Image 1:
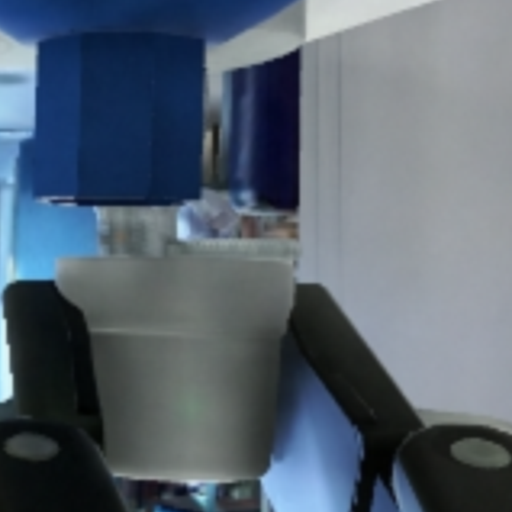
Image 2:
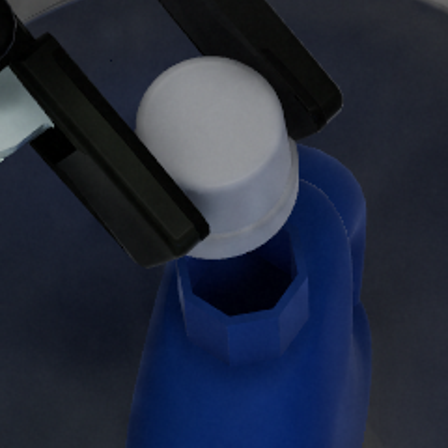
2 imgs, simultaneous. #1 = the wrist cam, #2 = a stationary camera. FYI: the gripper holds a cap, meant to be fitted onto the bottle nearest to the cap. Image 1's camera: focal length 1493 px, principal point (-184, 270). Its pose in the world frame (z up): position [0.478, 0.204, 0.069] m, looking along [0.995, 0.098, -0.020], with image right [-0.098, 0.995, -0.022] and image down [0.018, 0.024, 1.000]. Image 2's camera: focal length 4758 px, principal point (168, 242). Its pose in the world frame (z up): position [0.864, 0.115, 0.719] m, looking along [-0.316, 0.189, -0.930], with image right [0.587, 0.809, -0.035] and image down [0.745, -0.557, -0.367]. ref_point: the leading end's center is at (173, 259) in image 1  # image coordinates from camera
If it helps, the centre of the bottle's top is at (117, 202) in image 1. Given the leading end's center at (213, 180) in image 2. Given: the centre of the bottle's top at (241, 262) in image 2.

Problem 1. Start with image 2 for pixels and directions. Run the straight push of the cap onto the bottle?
Not yet. Shift the cap 3 mm right and 11 mm to the near side. Then guide it straight on.
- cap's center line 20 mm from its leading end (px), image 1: (168, 443)
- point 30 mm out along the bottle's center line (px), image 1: (113, 461)
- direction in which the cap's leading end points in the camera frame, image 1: [0.03, -1.00, 0.01]
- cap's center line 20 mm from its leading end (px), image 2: (210, 129)
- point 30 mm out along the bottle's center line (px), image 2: (237, 187)
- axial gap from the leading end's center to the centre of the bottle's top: 7 mm
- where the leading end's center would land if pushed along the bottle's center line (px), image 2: (214, 197)
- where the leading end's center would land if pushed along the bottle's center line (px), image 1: (174, 197)
